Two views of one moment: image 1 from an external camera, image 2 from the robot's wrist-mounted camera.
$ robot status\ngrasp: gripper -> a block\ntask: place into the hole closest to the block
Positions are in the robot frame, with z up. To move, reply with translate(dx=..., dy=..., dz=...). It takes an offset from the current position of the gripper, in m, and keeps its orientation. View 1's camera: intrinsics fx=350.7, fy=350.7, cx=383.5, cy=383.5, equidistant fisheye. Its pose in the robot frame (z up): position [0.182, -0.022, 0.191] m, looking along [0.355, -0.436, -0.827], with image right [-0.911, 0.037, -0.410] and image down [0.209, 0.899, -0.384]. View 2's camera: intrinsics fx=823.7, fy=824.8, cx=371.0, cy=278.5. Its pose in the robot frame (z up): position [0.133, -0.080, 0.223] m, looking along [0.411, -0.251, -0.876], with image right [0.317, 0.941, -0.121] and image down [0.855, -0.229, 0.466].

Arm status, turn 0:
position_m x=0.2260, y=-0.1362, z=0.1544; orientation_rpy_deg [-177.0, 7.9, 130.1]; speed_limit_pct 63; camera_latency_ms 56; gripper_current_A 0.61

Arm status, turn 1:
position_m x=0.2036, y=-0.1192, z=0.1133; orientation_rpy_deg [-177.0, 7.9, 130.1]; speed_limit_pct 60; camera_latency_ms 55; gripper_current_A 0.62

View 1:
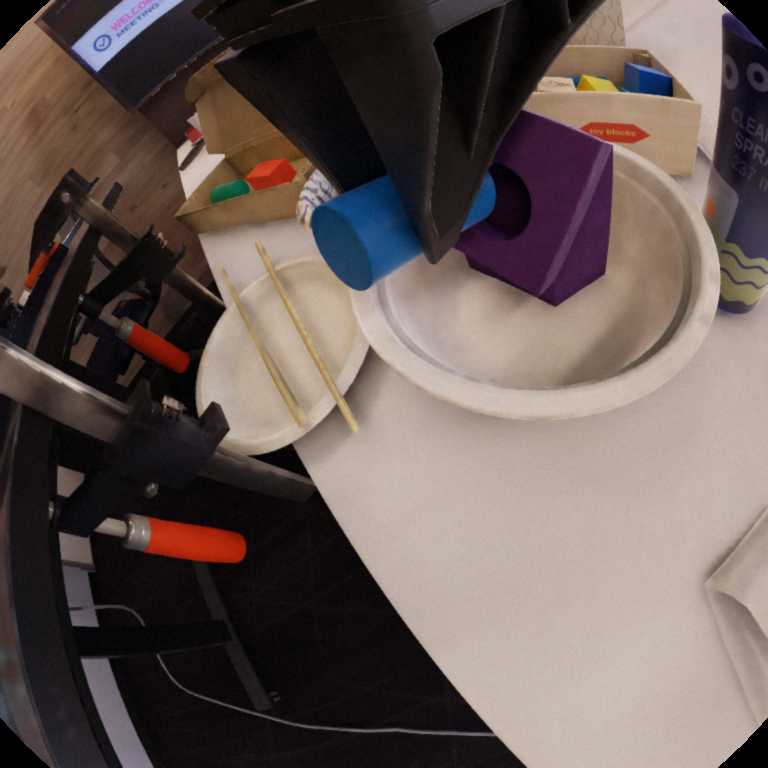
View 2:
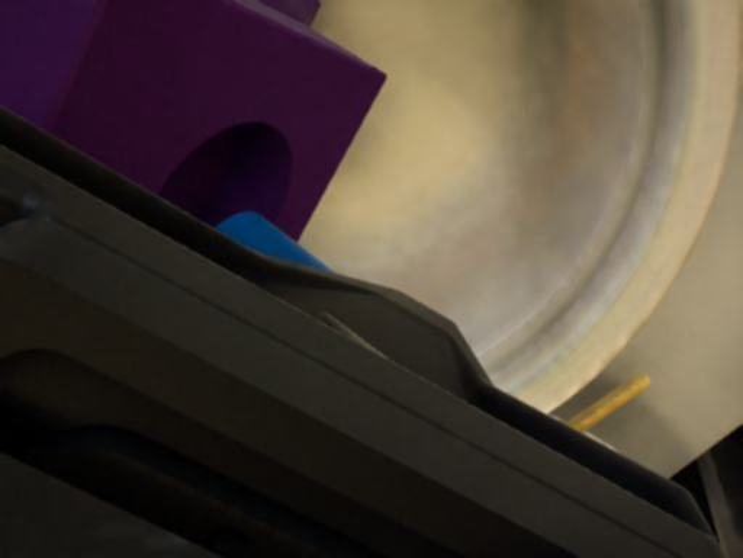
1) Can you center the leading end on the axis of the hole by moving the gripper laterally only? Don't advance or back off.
translate(dx=-0.0057, dy=0.0085, dz=-0.0050)
